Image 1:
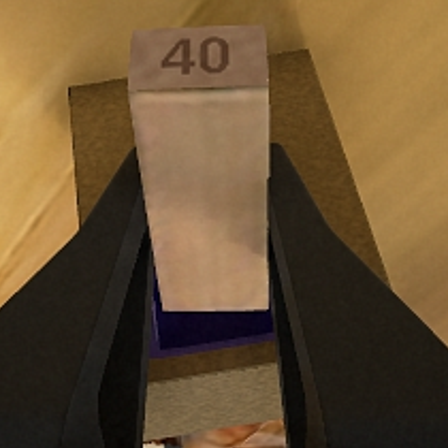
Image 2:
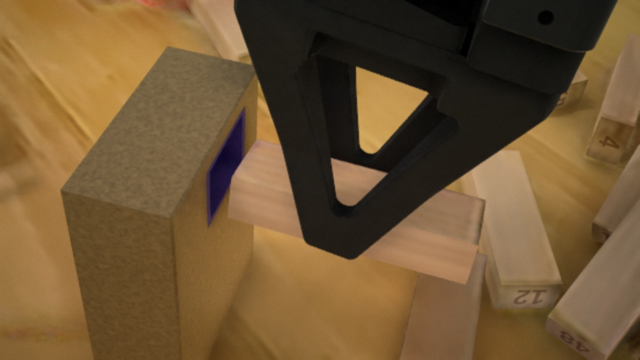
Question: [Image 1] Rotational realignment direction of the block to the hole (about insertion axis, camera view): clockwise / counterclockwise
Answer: counterclockwise
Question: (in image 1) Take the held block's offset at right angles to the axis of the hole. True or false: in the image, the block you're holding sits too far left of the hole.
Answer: False
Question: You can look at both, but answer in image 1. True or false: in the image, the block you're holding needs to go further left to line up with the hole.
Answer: True
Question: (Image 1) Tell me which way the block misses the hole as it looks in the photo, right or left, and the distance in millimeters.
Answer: Right, 0.7 millimeters
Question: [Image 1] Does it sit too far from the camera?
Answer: Yes.
